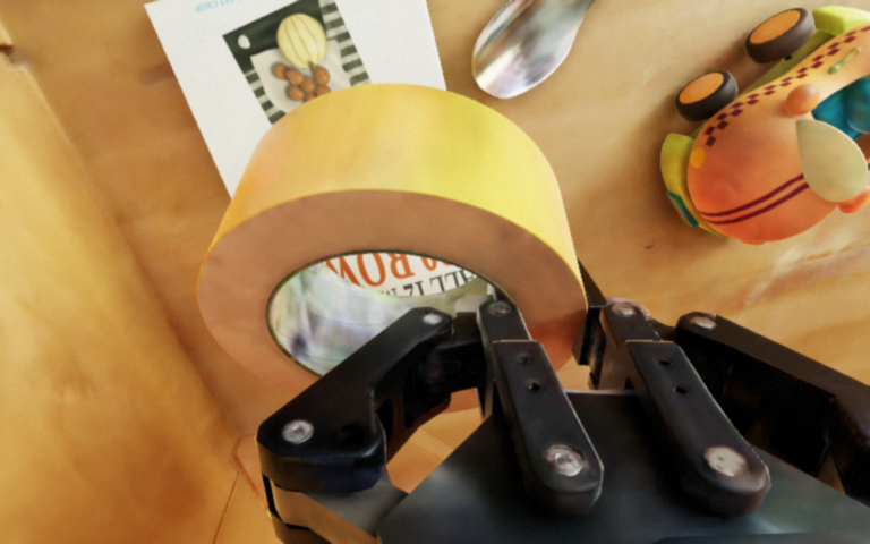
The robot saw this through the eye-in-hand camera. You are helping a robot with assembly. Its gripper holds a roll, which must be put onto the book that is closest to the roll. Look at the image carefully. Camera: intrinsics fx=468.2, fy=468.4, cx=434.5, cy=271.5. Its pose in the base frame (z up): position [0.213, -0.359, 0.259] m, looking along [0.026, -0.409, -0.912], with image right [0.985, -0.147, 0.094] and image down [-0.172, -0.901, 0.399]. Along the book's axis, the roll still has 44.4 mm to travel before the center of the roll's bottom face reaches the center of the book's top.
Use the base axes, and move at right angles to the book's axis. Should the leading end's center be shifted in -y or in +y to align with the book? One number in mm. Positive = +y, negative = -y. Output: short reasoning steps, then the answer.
Move right ≈ -22.1 mm, along [0.99, -0.15, 0.00]
Move down in the image ≈ -7.4 mm, along [-0.15, -0.99, 0.00]
y: -22.1 × -0.15 + -7.4 × -0.99 = 10.6 mm
Final answer: 10.6

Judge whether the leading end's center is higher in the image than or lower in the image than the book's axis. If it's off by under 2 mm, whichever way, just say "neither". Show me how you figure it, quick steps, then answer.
Leading end at (403, 233), book at (351, 187)
Gap along the axis ≈ 44.4 mm
Pushed straight on, it lands at (400, 202)
Its miss has a component of 15.7 px down in the image
Scale that way ≈ 2.13 px/mm
Offset = 15.7 / 2.13 = 7.4 mm
Final answer: lower

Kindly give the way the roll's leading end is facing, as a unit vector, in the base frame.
[0.17, 0.41, -0.90]

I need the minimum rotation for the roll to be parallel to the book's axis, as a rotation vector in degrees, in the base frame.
[-24, 10, 0]

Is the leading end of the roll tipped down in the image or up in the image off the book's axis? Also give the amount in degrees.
up, 25°

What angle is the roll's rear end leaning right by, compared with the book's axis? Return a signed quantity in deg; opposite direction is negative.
-6

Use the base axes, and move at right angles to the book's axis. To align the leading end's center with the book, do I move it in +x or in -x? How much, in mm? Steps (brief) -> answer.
Move right ≈ -22.1 mm, along [0.99, -0.15, 0.00]
Move down in the image ≈ -7.4 mm, along [-0.15, -0.99, 0.00]
x: -22.1 × 0.99 + -7.4 × -0.15 = -20.8 mm
Final answer: -x, 20.8 mm

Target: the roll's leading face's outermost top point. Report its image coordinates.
(389, 83)

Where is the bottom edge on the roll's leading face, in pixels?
(411, 323)

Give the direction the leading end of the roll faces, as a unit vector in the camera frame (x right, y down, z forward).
[0.03, -0.76, 0.65]

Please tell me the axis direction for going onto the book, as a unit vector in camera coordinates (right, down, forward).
[-0.09, -0.40, 0.91]

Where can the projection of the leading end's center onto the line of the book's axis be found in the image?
(343, 216)
